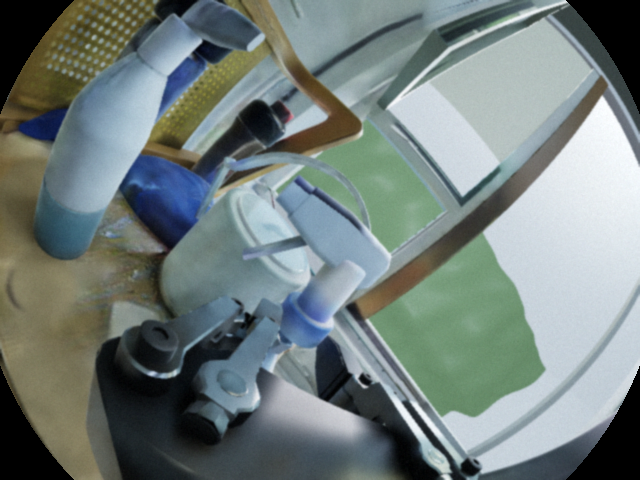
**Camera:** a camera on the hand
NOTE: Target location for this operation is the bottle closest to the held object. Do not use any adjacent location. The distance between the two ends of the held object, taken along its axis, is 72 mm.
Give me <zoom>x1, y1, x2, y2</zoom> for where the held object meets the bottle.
<zoom>210, 150, 480, 420</zoom>
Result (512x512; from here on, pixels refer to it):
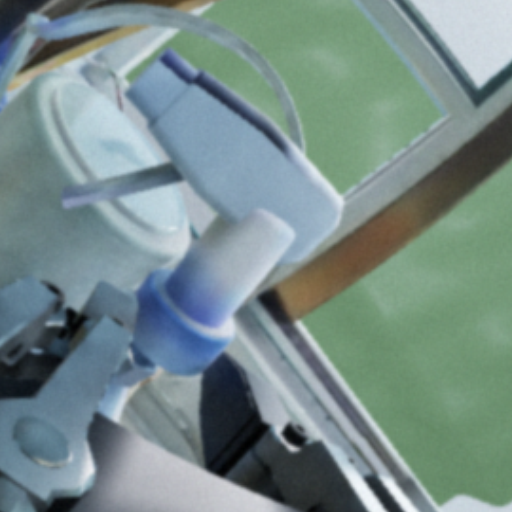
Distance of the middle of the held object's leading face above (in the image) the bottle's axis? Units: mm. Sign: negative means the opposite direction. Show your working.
Leading end at (165, 337), bottle at (136, 338)
Gap along the axis ≈ 12.1 mm
Pushed straight on, it lands at (137, 354)
Its miss has a component of 13.9 px down in the image
Scale that way ≈ 3.01 px/mm
Offset = 13.9 / 3.01 = 4.6 mm
Answer: -4.6
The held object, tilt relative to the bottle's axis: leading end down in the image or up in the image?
down
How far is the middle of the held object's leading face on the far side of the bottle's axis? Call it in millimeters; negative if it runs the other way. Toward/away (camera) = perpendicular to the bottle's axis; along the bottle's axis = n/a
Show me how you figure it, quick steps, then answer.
Leading end at (165, 337), bottle at (136, 338)
Gap along the axis ≈ 12.1 mm
Pushed straight on, it lands at (137, 354)
Its miss has a component of 7.9 px towards the camera
Scale that way ≈ 1.56 px/mm
Offset = 7.9 / 1.56 = 5.1 mm
Answer: -5.1
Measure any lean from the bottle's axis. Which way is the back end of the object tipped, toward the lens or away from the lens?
Toward the lens
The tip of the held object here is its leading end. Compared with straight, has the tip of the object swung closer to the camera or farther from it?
farther
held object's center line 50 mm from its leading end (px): (265, 215)
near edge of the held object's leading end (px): (141, 353)
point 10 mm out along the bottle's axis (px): (158, 324)
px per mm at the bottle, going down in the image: 3.0
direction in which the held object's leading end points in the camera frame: [-0.59, 0.79, 0.16]
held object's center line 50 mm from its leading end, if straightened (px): (298, 250)
